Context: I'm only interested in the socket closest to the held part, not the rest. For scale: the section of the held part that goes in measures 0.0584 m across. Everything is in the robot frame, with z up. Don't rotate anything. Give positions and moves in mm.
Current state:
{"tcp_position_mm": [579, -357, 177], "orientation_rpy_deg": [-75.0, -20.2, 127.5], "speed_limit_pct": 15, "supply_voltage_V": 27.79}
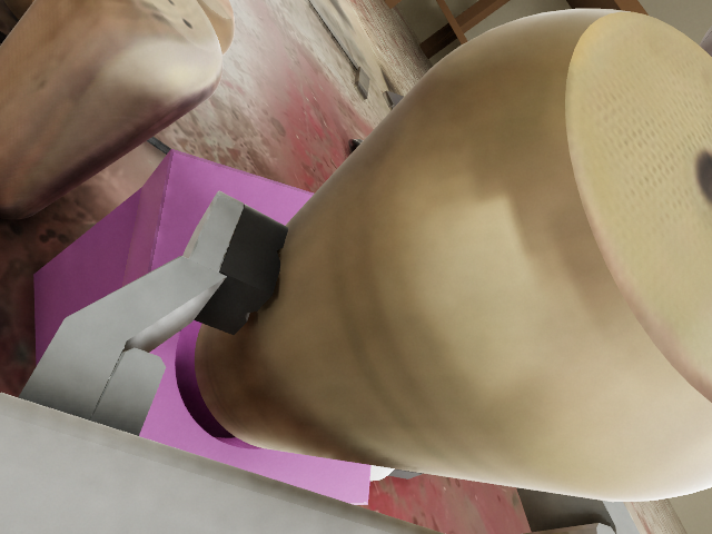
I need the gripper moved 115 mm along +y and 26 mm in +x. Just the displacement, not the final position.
[26, 115, 0]

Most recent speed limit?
15%
